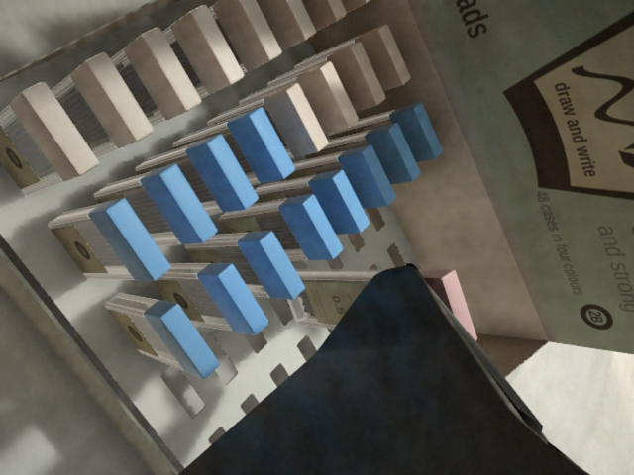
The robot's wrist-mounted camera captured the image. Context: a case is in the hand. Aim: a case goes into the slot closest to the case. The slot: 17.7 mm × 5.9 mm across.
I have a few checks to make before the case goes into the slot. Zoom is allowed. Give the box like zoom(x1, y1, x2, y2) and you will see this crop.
zoom(220, 180, 400, 360)
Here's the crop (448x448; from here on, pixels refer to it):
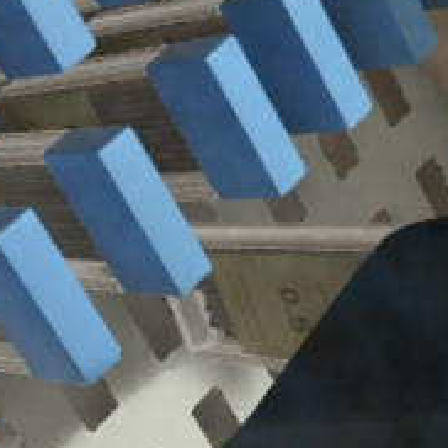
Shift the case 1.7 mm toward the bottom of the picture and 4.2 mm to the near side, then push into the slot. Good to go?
Not yet. Tilt the case's back end 6° to the far side, pivoting on its leading end. Roll it 13° counterclockwise, as seen from its back end. Then make that move, and push it straight in.
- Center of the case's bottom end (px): (180, 290)
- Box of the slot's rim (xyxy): [96, 233, 188, 365]
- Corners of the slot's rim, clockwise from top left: (96, 261), (125, 233), (188, 336), (160, 365)
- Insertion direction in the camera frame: [-0.64, 0.04, 0.76]
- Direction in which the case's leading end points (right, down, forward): [-0.56, 0.05, 0.83]
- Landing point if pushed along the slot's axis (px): (168, 289)
